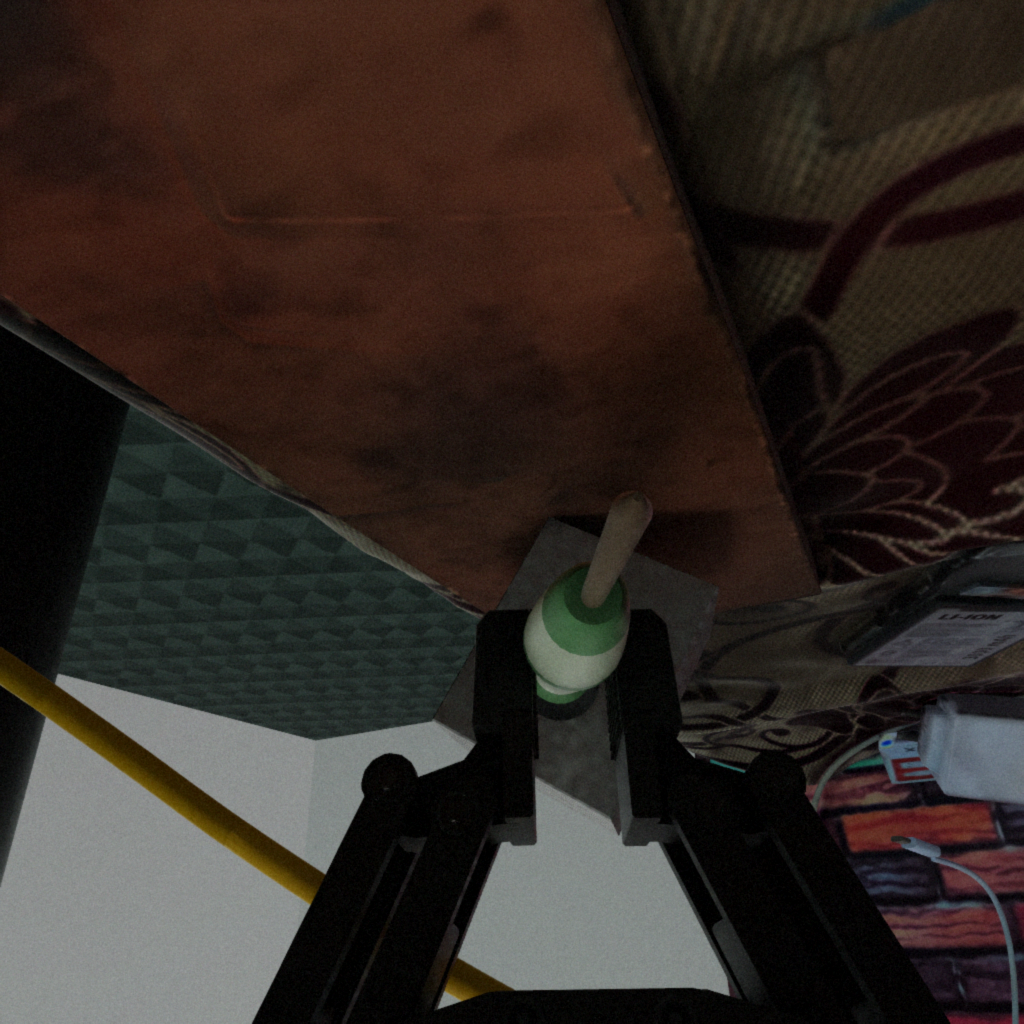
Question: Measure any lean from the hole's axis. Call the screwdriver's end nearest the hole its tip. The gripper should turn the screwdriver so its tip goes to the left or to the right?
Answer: So the tip goes to the right.

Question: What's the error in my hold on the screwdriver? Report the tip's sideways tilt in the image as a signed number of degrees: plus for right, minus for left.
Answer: -3.0°

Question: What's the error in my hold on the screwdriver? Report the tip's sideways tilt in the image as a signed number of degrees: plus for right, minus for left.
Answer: -3.0°

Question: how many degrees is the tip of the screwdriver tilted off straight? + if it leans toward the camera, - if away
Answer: -14.8°

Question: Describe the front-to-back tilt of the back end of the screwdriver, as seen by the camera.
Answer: Leaning toward the camera

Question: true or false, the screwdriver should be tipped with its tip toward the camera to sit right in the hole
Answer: true

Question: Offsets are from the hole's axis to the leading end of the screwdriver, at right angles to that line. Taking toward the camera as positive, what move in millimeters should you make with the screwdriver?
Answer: -2 mm

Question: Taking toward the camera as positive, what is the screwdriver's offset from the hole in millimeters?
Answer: 2 mm

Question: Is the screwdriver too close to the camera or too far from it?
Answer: Too close

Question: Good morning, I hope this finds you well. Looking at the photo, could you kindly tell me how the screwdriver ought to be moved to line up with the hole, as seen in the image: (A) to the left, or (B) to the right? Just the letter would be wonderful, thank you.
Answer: A
